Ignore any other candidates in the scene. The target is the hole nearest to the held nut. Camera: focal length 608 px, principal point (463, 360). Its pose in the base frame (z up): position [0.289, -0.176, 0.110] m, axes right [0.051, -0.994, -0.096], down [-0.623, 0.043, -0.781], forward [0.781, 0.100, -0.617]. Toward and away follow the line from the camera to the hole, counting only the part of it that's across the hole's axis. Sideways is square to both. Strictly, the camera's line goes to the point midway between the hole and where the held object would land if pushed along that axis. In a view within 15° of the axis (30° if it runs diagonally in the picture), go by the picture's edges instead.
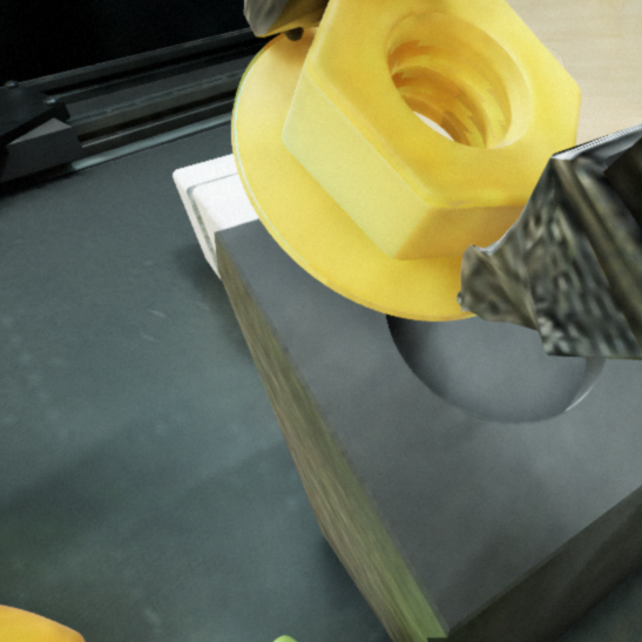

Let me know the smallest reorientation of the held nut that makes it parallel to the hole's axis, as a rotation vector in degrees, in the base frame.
[-9, 4, -3]
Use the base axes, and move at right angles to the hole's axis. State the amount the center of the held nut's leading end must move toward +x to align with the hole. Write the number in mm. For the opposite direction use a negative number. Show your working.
Move to the right ≈ 18.3 mm, along [-0.18, -0.85, -0.50]
Move away from the viewer ≈ 9.7 mm, along [0.89, -0.36, 0.28]
x: 18.3 × -0.18 + 9.7 × 0.89 = 5.3 mm
Final answer: +5.3
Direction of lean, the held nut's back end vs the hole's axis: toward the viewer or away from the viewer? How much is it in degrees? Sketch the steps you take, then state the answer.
If it were straight, the held nut would be seen about 43° from end-on
It's seen about 42° from end-on
Its back end leans 43 - 42 = 1° toward the viewer, so its leading end points away from the viewer
Final answer: Toward, 1°
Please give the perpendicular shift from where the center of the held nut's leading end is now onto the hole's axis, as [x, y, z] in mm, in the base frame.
[5.3, -18.9, -6.4]
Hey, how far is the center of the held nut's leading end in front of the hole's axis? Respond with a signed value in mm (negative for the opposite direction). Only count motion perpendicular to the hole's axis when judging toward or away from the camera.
+9.7
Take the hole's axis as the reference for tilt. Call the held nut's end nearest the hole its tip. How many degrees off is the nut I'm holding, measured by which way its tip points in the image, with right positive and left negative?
-10°
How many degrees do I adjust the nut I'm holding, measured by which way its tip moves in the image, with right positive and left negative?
10°
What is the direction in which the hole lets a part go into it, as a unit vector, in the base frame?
[0.41, 0.40, -0.82]
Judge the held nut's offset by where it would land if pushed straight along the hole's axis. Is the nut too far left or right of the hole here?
left
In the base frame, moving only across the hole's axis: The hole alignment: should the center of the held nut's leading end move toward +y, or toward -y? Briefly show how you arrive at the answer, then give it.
Move to the right ≈ 18.3 mm, along [-0.18, -0.85, -0.50]
Move away from the viewer ≈ 9.7 mm, along [0.89, -0.36, 0.28]
y: 18.3 × -0.85 + 9.7 × -0.36 = -19.0 mm
Final answer: -y
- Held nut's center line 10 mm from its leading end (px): (450, 99)
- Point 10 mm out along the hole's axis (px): (526, 275)
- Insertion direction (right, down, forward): [-0.29, 0.40, 0.87]
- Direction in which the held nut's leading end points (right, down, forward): [-0.44, 0.31, 0.84]
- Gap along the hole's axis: 28.4 mm
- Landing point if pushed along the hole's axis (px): (366, 299)
